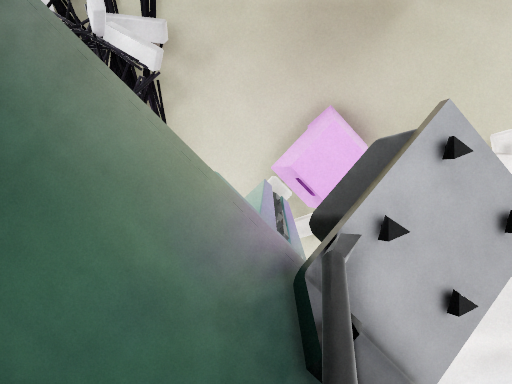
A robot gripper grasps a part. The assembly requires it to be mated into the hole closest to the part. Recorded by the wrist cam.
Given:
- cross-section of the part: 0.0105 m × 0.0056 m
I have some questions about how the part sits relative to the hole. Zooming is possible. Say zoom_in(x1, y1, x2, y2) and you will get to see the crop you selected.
zoom_in(240, 110, 340, 210)
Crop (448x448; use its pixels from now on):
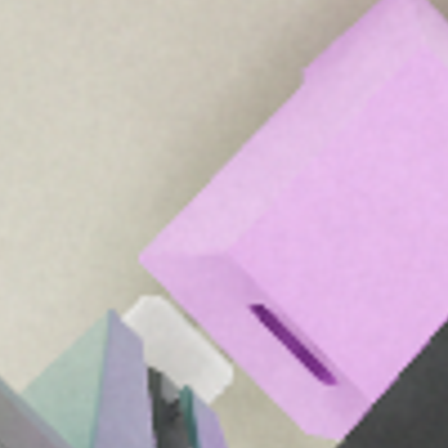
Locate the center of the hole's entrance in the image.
[293, 345]
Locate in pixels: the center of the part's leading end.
[193, 332]
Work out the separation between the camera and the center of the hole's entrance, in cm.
17.9 cm
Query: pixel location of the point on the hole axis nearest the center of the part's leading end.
[239, 402]
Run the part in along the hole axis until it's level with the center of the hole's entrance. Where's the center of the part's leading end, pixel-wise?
[250, 272]
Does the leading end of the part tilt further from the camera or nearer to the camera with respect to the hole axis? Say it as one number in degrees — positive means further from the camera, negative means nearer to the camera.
-4
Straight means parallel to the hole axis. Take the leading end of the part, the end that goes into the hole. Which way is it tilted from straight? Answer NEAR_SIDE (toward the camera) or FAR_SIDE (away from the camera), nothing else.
NEAR_SIDE
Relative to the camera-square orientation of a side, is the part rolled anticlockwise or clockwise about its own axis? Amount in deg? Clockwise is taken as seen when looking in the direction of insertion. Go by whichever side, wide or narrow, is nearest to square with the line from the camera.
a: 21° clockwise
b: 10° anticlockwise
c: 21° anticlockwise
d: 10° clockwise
d
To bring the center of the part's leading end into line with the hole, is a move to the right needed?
Yes
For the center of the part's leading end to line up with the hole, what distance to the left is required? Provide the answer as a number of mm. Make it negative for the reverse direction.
-7.6
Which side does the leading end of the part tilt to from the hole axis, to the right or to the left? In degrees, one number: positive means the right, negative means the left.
0
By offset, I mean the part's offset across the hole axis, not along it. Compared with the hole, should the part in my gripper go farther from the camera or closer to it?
It should go farther from the camera.
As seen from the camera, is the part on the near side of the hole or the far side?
near
